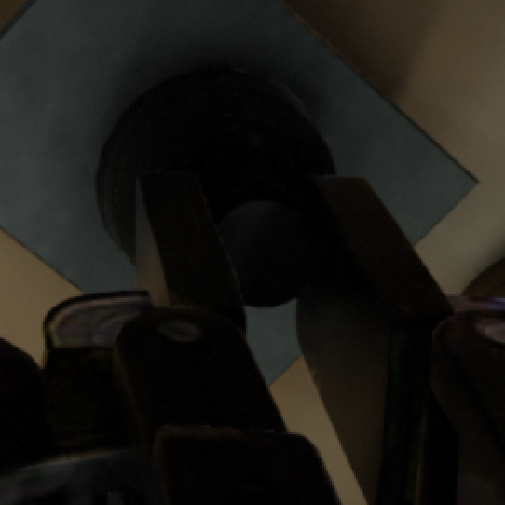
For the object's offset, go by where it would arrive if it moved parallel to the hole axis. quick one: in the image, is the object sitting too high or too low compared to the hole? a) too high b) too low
a

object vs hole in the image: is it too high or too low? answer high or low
high

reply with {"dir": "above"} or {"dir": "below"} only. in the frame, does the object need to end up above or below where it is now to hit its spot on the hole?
{"dir": "below"}

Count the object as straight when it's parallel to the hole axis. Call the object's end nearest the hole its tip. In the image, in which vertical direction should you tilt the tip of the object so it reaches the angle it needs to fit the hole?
Up

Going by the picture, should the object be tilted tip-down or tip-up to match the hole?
tip-up

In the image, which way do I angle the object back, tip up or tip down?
Tip up

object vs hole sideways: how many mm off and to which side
1.0 mm, left

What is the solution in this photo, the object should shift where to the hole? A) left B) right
B

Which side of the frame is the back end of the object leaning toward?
Left

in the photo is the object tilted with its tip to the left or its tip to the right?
right

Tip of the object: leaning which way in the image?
Right
